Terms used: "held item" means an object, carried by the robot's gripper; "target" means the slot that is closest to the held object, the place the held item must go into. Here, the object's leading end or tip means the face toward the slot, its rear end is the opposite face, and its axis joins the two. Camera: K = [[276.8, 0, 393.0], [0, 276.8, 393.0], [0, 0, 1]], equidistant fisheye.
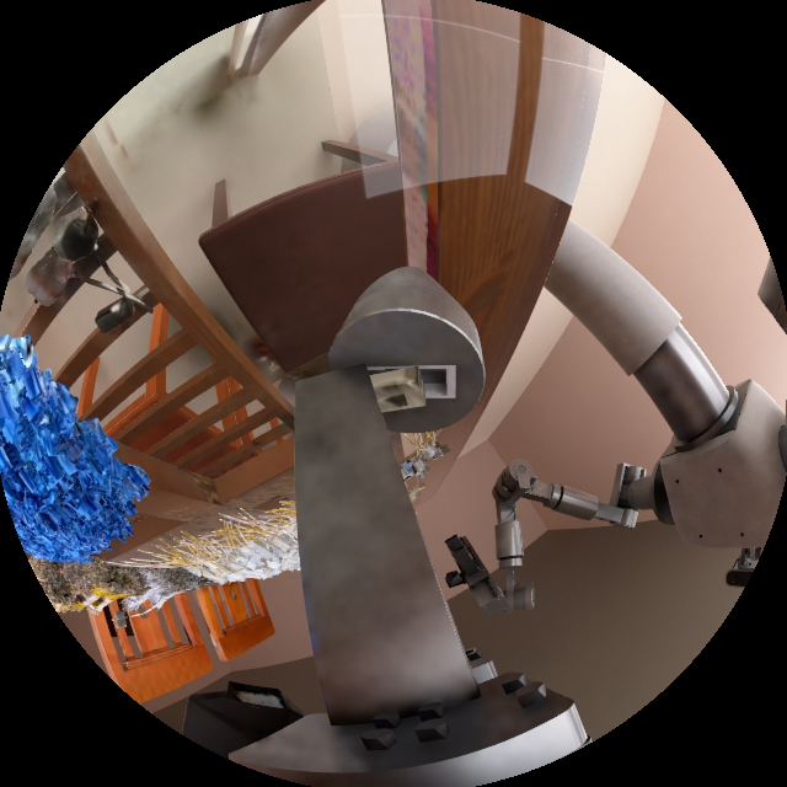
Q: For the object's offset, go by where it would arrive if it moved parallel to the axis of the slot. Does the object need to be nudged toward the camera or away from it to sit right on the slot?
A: Toward it
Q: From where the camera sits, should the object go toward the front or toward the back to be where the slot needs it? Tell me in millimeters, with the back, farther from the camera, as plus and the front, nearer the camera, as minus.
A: -2.2 mm
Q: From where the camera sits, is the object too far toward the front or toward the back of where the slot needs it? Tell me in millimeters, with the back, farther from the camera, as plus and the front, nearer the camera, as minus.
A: +2.2 mm
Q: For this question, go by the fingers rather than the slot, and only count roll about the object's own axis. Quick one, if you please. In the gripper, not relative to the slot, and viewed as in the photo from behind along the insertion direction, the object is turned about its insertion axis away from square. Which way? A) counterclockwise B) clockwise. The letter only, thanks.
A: A
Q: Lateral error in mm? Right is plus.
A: -7.1 mm
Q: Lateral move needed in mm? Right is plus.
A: 7.1 mm
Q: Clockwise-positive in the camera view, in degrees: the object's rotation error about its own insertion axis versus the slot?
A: -9°
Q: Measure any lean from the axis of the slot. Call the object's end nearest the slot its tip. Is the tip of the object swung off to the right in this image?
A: No.
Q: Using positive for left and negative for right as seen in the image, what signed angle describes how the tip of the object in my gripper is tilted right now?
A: 4°
